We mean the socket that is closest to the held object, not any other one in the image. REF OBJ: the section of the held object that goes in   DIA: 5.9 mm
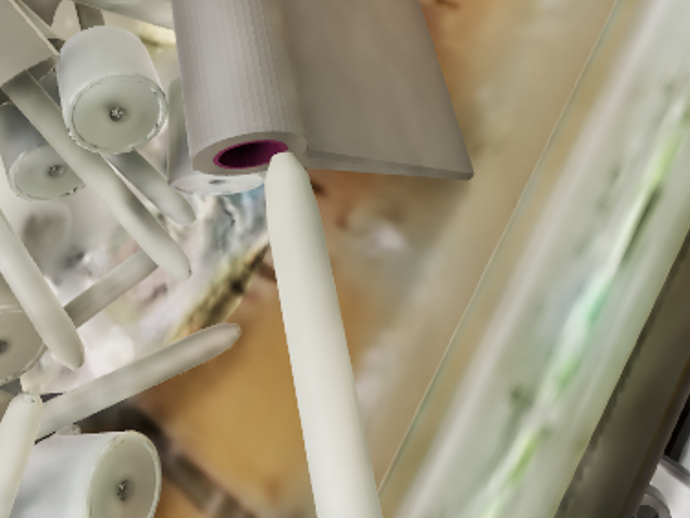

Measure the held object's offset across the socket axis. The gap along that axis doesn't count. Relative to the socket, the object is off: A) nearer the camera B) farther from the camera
A
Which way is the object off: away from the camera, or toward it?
toward
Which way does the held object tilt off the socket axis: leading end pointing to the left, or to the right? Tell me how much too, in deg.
0 degrees
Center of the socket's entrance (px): (250, 155)
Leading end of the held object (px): (281, 152)
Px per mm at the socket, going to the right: 8.2
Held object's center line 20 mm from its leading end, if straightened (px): (315, 334)
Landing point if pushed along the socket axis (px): (277, 131)
